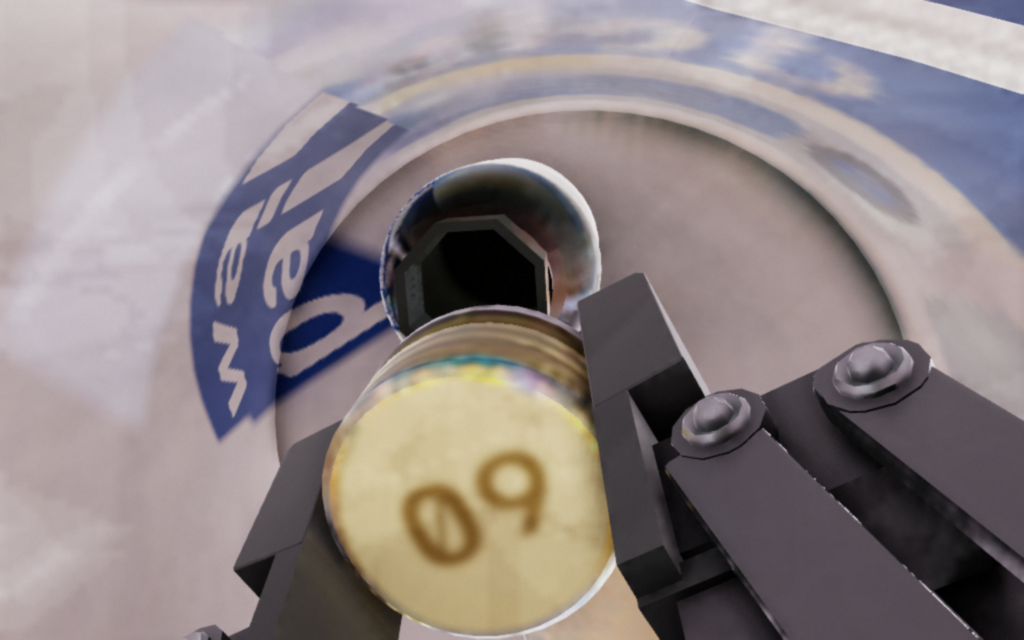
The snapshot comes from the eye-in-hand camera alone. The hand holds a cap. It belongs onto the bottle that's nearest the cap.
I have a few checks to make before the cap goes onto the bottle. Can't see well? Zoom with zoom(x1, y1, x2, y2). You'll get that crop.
zoom(270, 170, 740, 640)
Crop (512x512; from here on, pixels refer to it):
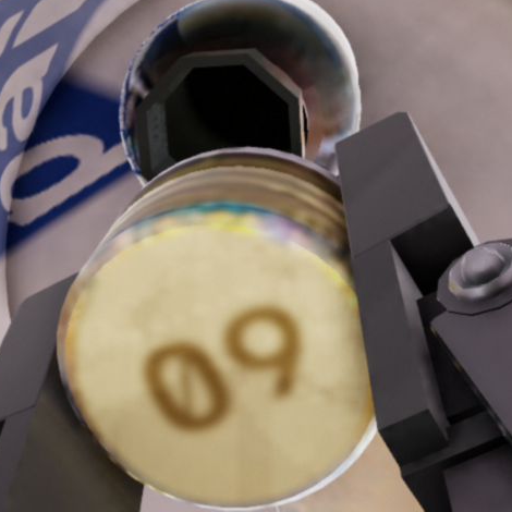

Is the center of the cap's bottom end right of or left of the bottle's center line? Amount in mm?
right, 6.3 mm

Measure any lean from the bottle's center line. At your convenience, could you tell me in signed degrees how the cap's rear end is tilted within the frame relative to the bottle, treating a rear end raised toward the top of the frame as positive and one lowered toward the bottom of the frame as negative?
-7°

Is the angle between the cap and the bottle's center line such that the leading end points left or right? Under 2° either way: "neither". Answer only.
neither

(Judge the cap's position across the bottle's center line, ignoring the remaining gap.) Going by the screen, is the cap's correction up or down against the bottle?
The correction is up on the screen.

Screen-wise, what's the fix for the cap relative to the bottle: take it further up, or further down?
Take it further up on the screen.
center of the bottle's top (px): (219, 137)
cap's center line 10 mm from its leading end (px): (235, 327)
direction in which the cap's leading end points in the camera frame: [0.09, -0.28, 0.95]
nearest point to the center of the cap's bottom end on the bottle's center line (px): (181, 184)
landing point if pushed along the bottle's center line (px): (268, 209)
